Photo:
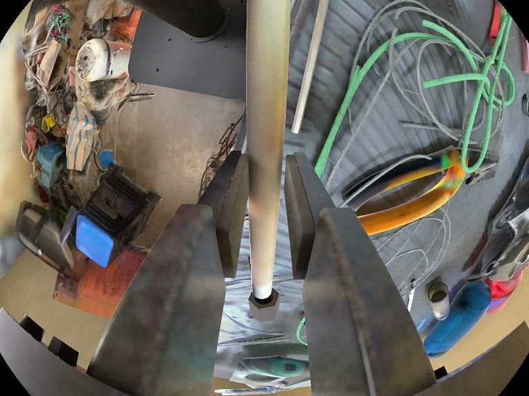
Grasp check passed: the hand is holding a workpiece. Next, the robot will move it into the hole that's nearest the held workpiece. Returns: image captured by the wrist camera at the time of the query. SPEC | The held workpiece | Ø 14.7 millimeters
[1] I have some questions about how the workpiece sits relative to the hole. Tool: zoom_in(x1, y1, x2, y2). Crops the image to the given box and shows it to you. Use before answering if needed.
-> zoom_in(200, 230, 300, 330)
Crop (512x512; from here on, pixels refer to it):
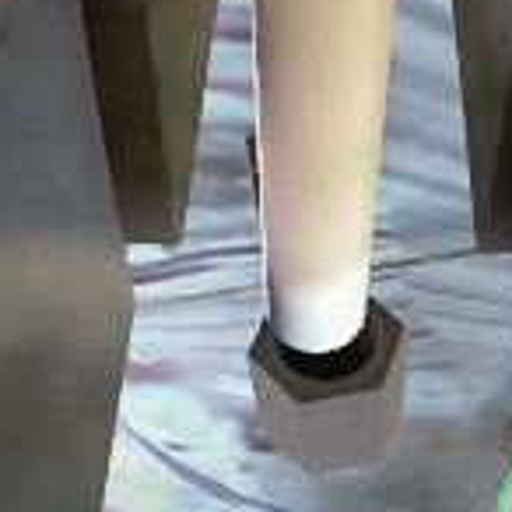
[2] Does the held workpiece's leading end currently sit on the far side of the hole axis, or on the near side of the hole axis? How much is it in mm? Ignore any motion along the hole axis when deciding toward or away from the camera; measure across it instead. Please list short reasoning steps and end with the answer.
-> Leading end at [315, 311], hole at [326, 339]
Gap along the axis ≈ 11.4 mm
Pushed straight in, it lands at [319, 350]
Its miss has a component of 10.7 px to the near side
Scale that way ≈ 5.14 px/mm
Offset = 10.7 / 5.14 = 2.1 mm
Answer: 2.1 mm to the near side
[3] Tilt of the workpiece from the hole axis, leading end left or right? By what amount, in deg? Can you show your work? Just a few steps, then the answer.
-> Leading end at [315, 311]
50 mm back along its center line: [320, 103]
If it were straight, that would be at [293, 71]
The difference has a component of 24.3 px right
At about 8.53 px/mm, that's 24.3 / 8.53 = 2.8 mm
Its rear end leans asin(2.8 / 50) = 3° that way, so its leading end points left
Answer: 3 degrees left
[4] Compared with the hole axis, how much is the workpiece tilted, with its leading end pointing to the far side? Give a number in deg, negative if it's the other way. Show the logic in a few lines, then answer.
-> If it were straight, the workpiece would be seen about 35° from end-on
It's seen about 29° from end-on
Its rear end leans 35 - 29 = 6° to the near side, so its leading end points to the far side
Answer: 6
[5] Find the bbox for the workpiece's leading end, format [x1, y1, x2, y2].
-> [265, 269, 365, 354]
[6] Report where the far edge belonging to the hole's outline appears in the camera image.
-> [322, 300]
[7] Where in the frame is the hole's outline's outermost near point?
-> [330, 381]
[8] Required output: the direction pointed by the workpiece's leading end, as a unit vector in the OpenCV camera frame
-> [-0.02, 0.81, 0.59]
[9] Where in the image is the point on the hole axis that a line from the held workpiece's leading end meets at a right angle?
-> [322, 299]
